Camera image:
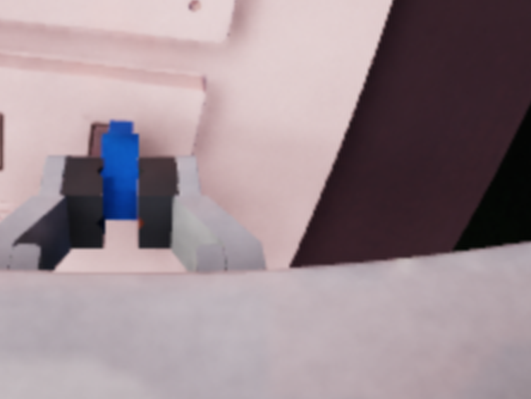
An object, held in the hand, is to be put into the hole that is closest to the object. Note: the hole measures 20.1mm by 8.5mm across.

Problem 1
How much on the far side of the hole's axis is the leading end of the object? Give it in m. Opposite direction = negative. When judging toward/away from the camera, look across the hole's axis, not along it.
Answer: -0.0094
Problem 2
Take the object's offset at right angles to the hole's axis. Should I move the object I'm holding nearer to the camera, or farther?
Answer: I should move it farther.
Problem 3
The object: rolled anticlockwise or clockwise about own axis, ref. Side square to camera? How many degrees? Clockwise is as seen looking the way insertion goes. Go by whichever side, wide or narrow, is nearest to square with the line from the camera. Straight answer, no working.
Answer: anticlockwise, 2.3°
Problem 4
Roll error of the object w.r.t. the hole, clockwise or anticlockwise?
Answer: anticlockwise
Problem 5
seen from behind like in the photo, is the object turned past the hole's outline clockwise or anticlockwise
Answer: anticlockwise
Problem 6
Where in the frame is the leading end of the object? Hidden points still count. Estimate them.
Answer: [121, 147]
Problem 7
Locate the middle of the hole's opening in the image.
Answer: [105, 154]
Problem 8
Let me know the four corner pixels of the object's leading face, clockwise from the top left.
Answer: [109, 120], [133, 120], [133, 173], [110, 173]
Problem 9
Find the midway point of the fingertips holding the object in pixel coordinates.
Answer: [121, 172]
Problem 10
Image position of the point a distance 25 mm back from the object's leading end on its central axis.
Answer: [119, 204]
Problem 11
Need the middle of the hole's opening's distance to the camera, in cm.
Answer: 18.4 cm
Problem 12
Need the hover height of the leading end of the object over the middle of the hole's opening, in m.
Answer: 0.0084 m
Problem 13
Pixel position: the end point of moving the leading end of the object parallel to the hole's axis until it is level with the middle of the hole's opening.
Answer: [121, 129]
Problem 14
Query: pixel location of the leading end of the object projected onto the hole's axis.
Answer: [105, 173]
